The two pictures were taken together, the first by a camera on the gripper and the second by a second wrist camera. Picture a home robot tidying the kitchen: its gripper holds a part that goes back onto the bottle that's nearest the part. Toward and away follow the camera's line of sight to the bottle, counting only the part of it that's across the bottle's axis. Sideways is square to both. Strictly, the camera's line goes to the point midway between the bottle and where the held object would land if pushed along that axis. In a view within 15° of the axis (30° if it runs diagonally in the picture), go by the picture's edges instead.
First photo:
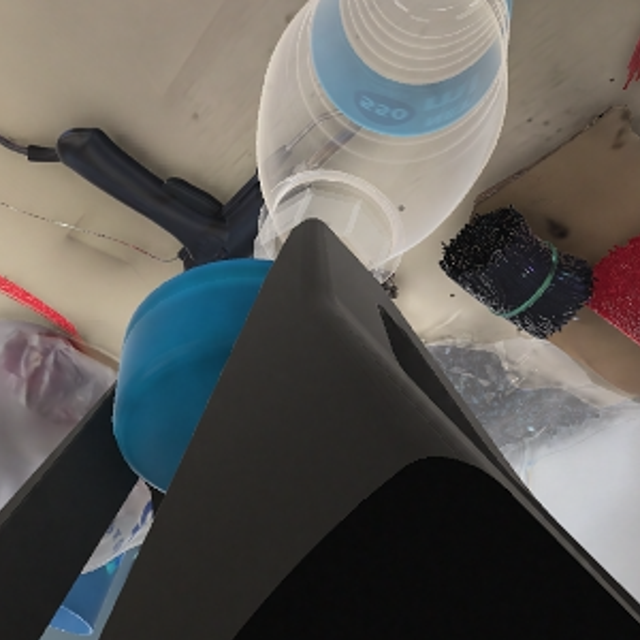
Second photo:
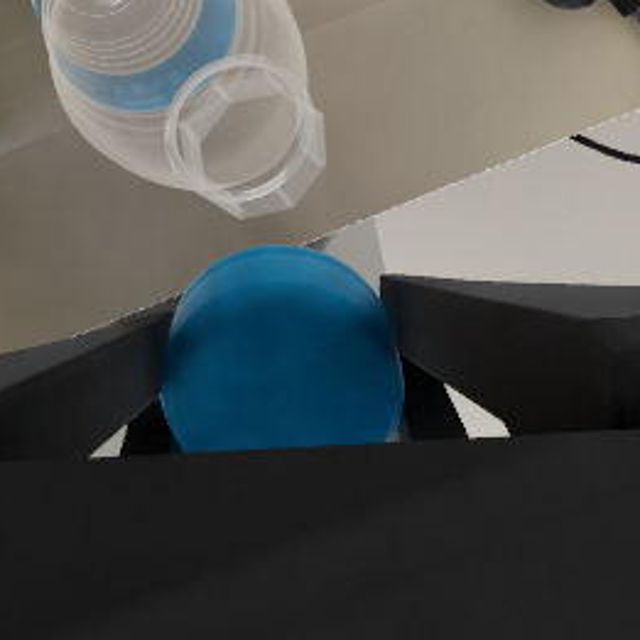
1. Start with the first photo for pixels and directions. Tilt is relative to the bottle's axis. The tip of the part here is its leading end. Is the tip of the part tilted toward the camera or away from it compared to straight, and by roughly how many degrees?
Away from the camera, 10°
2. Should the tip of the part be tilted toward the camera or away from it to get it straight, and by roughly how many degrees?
Toward the camera, 10°
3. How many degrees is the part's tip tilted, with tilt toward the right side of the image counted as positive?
-19°
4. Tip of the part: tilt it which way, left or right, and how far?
19° to the right
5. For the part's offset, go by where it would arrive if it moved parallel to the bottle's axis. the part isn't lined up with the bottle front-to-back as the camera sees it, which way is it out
forward, toward the camera
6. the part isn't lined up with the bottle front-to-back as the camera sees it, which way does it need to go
back, away from the camera
